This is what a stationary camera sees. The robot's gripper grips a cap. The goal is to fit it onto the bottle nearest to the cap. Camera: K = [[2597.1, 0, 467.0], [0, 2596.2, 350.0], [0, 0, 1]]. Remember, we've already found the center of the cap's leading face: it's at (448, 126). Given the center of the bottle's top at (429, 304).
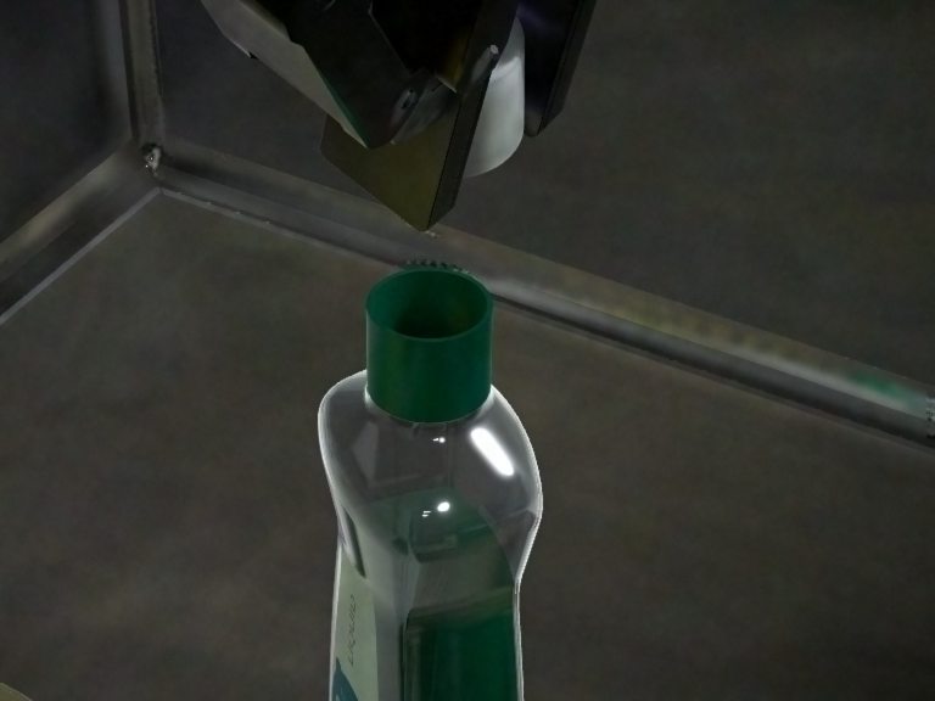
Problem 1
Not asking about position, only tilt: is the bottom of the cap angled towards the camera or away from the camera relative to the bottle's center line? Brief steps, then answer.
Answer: If it were straight, the cap would be seen about 58° from end-on
It's seen about 46° from end-on
Its upper end leans 58 - 46 = 12° towards the camera, so its bottom points away from the camera
Answer: Away

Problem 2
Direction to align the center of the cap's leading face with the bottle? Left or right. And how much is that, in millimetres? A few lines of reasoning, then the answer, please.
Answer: Bottom at (448, 126), bottle at (429, 304)
Gap along the axis ≈ 32.1 mm
Pushed straight on, it lands at (446, 297)
Its miss has a component of 16.4 px right
Scale that way ≈ 6.28 px/mm
Offset = 16.4 / 6.28 = 2.6 mm
Answer: Left, 2.6 mm

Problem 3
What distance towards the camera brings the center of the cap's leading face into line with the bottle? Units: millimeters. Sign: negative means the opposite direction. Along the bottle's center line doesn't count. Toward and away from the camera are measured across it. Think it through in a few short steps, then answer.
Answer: Bottom at (448, 126), bottle at (429, 304)
Gap along the axis ≈ 32.1 mm
Pushed straight on, it lands at (446, 297)
Its miss has a component of 6.3 px away from the camera
Scale that way ≈ 3.67 px/mm
Offset = 6.3 / 3.67 = 1.7 mm
Answer: 1.7
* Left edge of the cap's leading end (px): (373, 126)
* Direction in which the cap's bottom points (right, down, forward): [0.01, 0.65, 0.76]
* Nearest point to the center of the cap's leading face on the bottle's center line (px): (431, 132)
